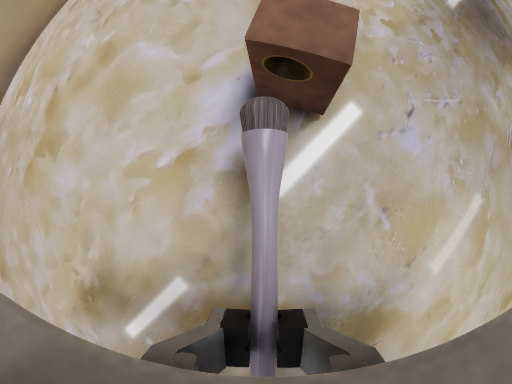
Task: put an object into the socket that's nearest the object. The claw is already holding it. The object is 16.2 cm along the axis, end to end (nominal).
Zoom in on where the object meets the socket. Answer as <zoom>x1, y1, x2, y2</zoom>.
<zoom>130, 0, 420, 290</zoom>
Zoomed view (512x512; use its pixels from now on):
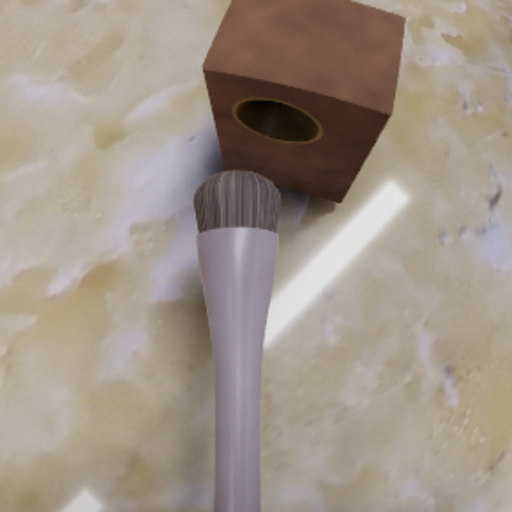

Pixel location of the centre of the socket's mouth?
[277, 121]

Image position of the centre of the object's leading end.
[236, 173]

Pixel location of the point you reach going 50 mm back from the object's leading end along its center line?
[237, 430]

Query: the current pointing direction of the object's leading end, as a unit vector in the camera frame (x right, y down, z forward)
[0.00, -1.00, 0.00]

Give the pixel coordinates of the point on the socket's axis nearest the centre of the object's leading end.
[256, 189]

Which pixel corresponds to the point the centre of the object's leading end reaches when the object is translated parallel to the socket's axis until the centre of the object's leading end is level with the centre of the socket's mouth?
[259, 103]

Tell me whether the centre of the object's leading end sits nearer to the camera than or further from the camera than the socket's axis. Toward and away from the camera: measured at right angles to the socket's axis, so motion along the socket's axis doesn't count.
Nearer

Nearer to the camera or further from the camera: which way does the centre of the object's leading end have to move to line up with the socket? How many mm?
Further, 5 mm

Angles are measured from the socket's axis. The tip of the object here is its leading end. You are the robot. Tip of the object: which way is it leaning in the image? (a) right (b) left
b

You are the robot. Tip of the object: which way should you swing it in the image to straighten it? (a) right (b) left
a

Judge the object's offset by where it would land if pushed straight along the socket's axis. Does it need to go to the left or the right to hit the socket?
right

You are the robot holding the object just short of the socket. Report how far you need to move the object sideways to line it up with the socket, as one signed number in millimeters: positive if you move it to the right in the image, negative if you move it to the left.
+5 mm

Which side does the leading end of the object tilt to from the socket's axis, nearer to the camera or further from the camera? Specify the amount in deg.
Further, 1.8°

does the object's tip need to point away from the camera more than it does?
no
